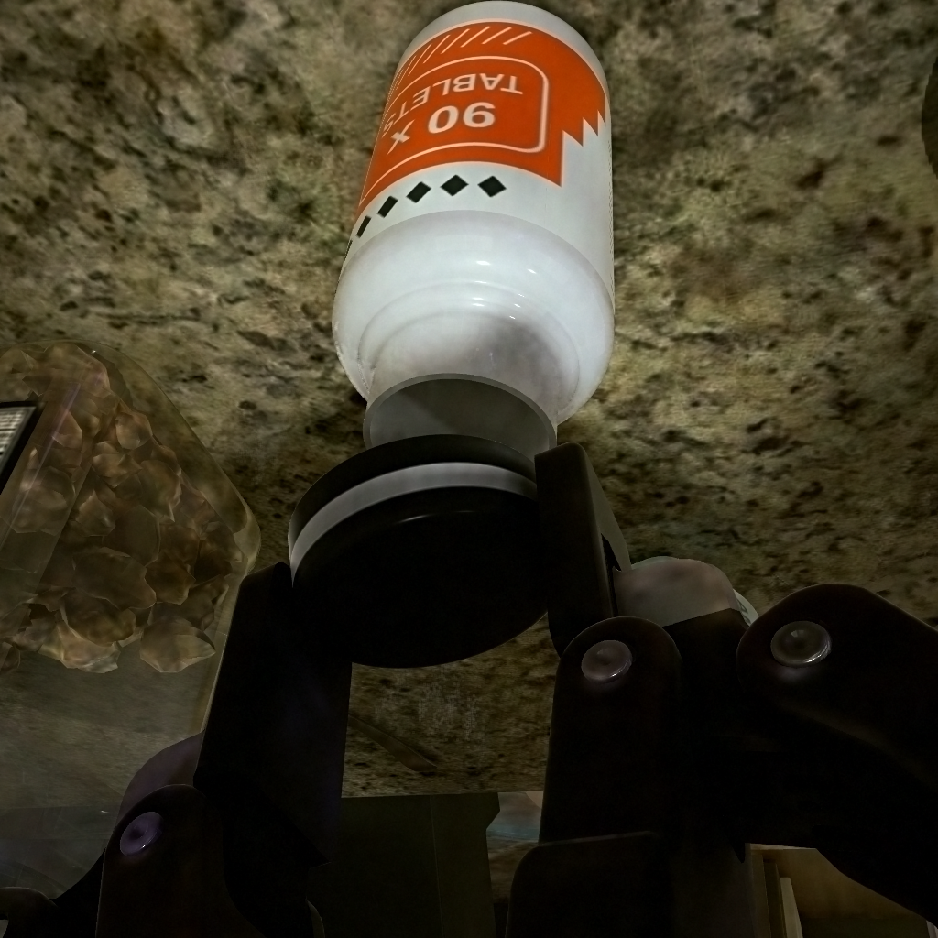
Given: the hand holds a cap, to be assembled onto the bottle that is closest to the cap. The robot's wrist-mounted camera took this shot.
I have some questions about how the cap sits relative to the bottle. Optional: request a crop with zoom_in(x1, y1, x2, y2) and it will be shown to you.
zoom_in(250, 290, 720, 760)
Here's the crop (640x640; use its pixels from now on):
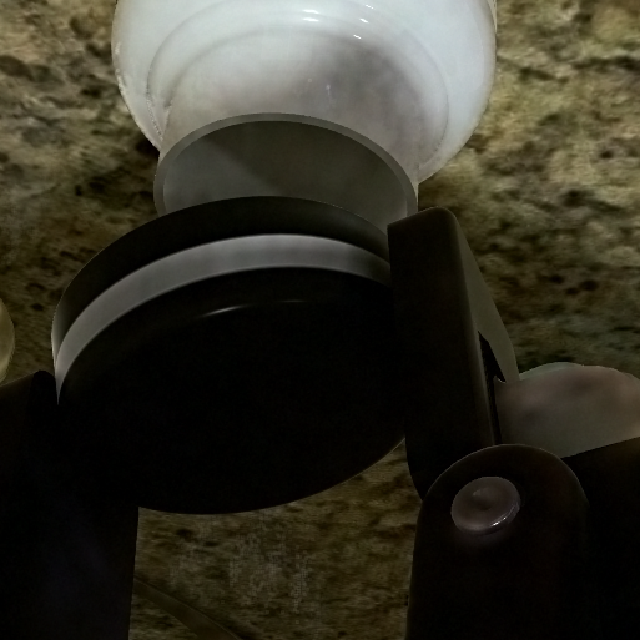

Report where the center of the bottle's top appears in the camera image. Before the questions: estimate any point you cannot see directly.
[284, 207]

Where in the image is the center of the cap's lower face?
[233, 317]

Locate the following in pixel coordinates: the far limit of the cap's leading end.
[224, 417]

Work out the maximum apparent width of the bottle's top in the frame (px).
266 px

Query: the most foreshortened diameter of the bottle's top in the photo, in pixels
172 px

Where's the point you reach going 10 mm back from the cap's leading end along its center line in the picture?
[249, 390]

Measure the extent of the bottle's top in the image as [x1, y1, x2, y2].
[152, 113, 416, 286]

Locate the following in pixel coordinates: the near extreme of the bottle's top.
[298, 113]

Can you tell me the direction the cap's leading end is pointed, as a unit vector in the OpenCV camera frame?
[-0.20, -0.75, 0.64]

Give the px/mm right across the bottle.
8.4

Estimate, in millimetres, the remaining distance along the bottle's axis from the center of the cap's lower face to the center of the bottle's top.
16.2 mm

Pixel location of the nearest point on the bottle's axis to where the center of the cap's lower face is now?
[271, 317]

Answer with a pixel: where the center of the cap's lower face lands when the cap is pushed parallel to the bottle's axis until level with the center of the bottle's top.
[249, 207]

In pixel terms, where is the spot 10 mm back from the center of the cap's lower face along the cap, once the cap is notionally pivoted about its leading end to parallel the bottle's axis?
[222, 393]

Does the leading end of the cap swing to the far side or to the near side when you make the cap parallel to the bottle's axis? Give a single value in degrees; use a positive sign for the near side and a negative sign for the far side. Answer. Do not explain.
+3

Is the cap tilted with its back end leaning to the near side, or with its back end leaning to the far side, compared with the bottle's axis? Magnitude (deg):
near side, 3 degrees

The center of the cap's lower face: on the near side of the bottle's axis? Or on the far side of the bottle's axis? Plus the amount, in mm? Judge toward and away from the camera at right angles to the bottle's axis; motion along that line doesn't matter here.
far side, 1.0 mm

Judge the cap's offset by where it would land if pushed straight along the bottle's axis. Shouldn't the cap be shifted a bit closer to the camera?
Yes

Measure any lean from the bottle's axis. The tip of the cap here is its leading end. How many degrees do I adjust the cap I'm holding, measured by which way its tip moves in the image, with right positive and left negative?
16°
